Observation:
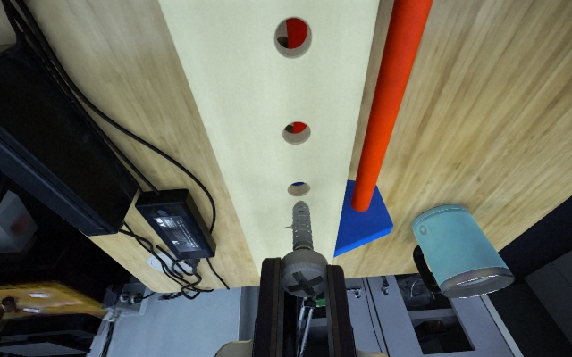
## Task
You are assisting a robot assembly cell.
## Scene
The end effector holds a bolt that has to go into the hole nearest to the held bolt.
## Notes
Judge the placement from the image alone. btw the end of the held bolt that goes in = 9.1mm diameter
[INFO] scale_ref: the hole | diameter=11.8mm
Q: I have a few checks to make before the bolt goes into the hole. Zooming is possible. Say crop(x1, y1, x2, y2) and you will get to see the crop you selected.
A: crop(230, 140, 360, 270)
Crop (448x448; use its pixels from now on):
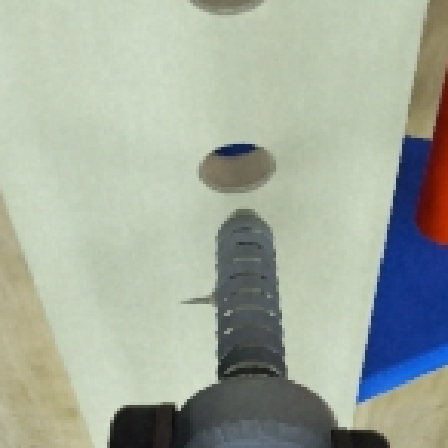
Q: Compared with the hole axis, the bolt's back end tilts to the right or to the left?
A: left
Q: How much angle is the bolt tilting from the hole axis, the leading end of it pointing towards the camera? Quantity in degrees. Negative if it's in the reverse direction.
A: -17
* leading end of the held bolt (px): (244, 222)
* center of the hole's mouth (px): (236, 169)
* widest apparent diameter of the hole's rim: 72 px
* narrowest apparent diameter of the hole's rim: 46 px
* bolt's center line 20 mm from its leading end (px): (248, 307)
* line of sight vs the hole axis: 50°
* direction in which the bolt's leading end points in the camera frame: [0.02, -0.51, 0.86]
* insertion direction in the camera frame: [-0.06, -0.73, 0.68]
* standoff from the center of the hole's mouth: 11.3 mm
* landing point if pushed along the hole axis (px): (237, 168)
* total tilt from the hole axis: 17°
